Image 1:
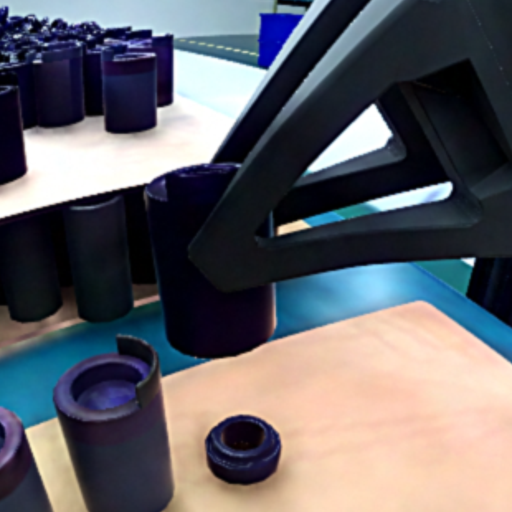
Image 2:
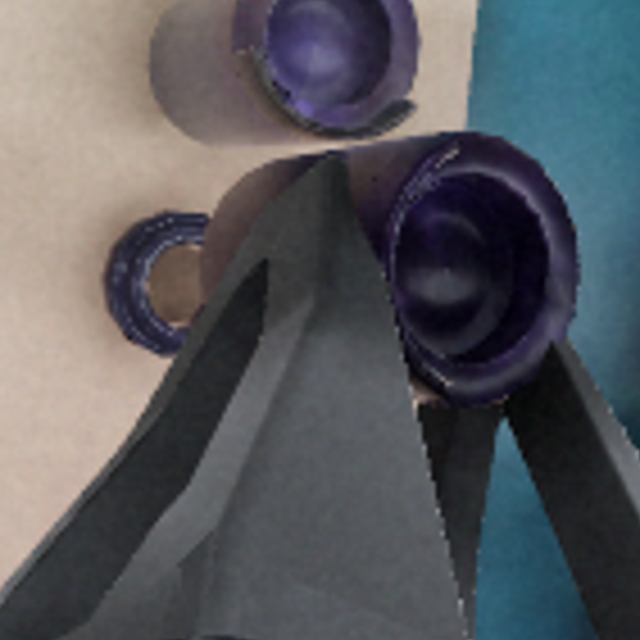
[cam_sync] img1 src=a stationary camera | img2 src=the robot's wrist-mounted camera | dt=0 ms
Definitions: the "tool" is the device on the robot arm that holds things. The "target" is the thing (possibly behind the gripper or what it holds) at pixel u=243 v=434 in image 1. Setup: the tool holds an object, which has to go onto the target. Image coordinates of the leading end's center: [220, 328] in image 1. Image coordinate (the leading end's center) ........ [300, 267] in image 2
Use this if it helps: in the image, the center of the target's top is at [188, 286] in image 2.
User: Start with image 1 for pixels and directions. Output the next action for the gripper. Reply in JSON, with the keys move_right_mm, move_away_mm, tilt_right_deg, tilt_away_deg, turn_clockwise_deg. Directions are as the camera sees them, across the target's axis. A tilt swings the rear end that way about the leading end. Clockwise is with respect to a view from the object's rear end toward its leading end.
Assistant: {"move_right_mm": 6.0, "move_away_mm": 0.9, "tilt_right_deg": 4, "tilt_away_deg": -1, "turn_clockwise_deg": 0}
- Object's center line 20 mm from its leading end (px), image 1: [214, 263]
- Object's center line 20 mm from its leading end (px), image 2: [370, 268]
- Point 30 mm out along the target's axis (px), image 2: [253, 301]
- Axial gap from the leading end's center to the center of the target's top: 41 mm
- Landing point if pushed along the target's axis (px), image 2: [204, 253]
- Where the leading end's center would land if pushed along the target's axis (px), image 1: [224, 437]
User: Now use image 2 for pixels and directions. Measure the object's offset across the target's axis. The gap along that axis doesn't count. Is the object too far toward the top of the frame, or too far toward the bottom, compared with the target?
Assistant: Too far toward the top
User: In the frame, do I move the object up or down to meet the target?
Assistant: down
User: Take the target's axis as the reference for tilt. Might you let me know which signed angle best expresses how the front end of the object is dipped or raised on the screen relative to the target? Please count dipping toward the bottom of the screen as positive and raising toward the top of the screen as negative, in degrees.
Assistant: +4°
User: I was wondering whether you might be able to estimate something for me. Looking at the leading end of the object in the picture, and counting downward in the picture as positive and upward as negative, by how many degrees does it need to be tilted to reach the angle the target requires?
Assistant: -4°
